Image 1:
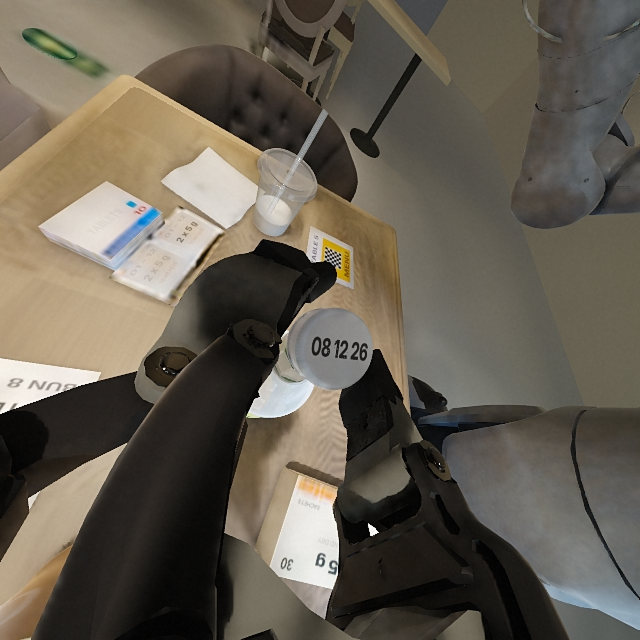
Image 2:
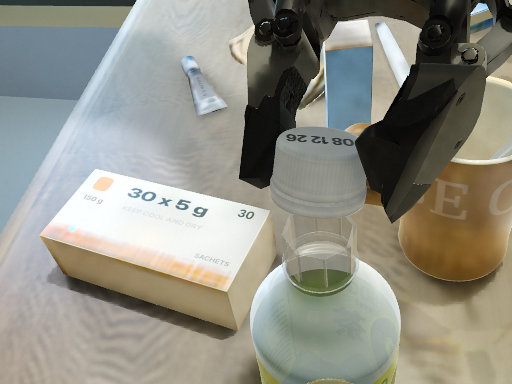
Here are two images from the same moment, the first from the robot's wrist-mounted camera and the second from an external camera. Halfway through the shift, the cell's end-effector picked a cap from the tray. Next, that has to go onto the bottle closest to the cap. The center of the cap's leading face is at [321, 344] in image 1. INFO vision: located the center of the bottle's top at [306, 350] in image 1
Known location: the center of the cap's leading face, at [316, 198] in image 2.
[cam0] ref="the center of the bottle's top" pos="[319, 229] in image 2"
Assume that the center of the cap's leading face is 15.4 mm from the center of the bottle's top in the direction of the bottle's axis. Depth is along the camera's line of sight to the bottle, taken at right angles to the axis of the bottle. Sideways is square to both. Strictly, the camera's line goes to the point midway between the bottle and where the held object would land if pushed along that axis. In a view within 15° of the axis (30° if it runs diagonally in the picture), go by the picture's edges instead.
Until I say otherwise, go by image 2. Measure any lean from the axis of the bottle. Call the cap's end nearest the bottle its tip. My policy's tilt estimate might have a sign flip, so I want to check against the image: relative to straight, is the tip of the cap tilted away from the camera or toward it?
The tip is tilted toward the camera.
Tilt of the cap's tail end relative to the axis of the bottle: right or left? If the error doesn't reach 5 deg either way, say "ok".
right
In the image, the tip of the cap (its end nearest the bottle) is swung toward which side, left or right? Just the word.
left
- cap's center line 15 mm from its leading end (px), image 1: [332, 347]
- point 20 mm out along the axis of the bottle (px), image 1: [325, 340]
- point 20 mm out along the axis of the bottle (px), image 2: [316, 190]
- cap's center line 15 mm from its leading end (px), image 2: [321, 157]
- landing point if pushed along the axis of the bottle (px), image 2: [318, 228]
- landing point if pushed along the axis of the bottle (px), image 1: [307, 352]
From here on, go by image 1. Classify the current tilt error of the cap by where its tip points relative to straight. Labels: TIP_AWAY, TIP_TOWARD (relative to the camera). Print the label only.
TIP_AWAY
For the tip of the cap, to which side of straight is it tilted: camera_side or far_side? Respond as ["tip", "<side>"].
["tip", "far_side"]
